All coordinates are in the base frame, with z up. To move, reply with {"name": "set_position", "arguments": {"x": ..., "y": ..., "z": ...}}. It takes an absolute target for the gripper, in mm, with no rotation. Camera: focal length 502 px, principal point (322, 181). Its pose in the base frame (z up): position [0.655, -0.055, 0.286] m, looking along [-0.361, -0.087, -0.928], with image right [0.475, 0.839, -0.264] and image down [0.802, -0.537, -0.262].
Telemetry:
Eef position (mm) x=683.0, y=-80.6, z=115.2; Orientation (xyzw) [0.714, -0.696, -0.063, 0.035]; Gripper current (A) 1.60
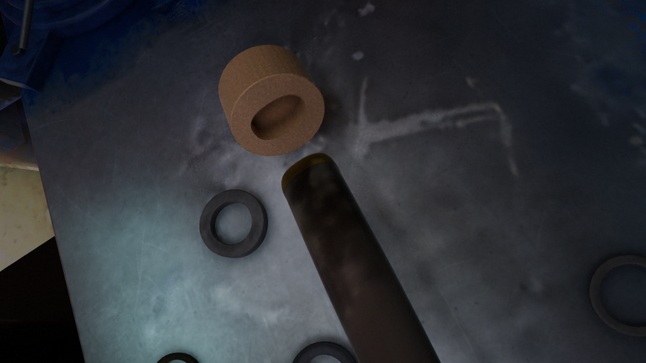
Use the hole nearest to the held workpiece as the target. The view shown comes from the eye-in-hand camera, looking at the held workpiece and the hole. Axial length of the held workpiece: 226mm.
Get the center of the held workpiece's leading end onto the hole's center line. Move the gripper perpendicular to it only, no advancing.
{"name": "set_position", "arguments": {"x": 677.2, "y": -78.5, "z": 128.9}}
